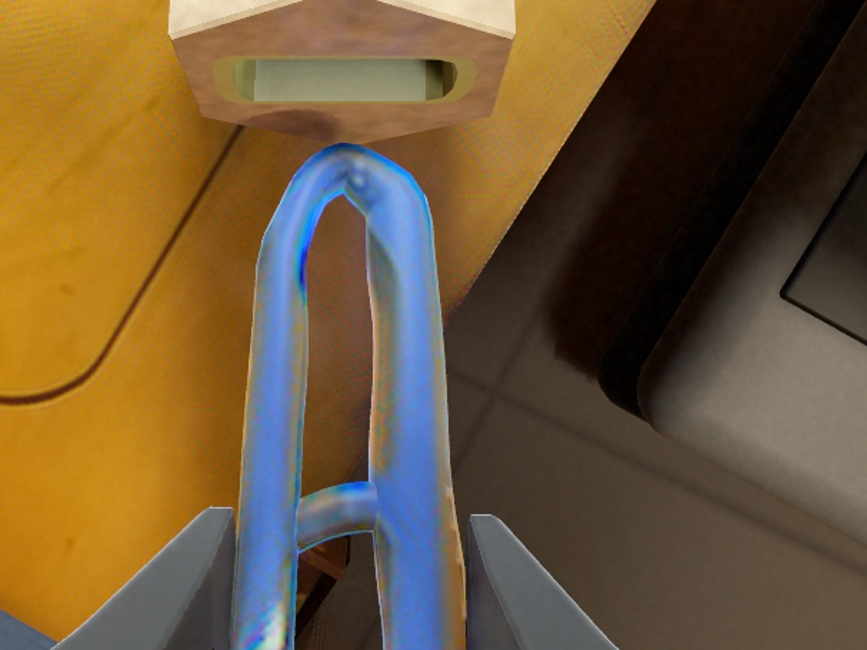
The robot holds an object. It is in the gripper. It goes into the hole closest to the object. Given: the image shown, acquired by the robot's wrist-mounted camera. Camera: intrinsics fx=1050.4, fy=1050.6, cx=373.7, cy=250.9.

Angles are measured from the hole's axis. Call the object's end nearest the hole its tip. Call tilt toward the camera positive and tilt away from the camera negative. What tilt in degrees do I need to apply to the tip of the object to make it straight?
+3.8°

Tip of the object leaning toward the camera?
No

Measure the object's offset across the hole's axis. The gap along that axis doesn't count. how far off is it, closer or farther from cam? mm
farther, 2.7 mm
